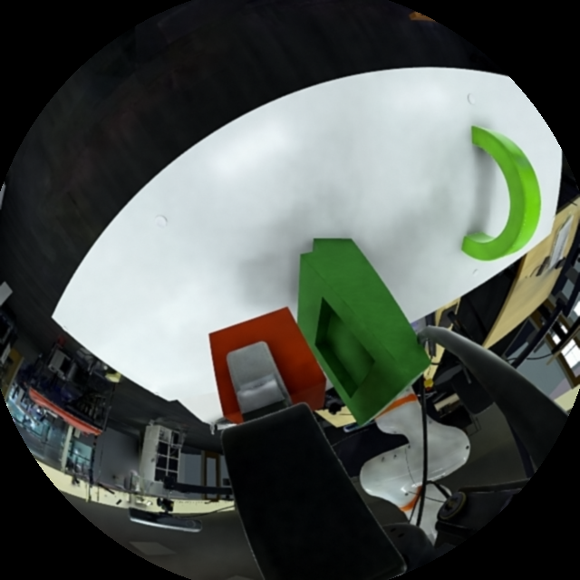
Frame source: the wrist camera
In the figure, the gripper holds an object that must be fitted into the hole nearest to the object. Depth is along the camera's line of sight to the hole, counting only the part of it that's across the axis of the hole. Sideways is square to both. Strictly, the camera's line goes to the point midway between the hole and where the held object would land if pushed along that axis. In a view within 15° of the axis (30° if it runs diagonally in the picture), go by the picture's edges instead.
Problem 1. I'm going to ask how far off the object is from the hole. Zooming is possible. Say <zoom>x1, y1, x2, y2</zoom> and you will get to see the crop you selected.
<zoom>190, 260, 410, 480</zoom>
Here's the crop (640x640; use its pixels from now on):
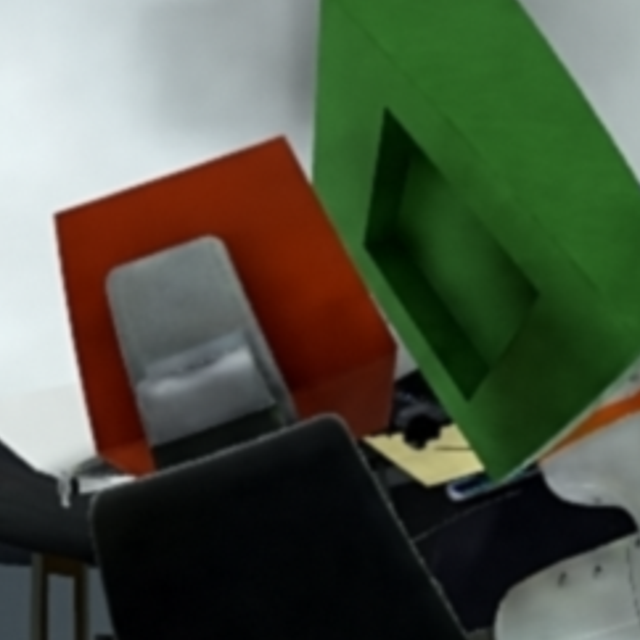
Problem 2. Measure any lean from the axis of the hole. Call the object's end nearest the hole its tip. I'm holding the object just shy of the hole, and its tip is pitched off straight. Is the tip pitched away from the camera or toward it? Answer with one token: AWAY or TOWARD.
TOWARD
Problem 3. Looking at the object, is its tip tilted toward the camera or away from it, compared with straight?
toward
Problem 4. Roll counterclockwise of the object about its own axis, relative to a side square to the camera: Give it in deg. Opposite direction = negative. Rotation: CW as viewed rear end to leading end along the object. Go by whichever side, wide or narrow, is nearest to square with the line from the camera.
26.5
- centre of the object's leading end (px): (340, 291)
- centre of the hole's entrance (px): (431, 264)
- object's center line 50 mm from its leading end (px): (118, 370)
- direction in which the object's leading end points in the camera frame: [0.93, -0.31, 0.20]
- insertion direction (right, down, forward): [0.91, -0.26, 0.32]
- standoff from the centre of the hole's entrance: 22.1 mm
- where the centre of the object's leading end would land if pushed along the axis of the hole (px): (427, 255)
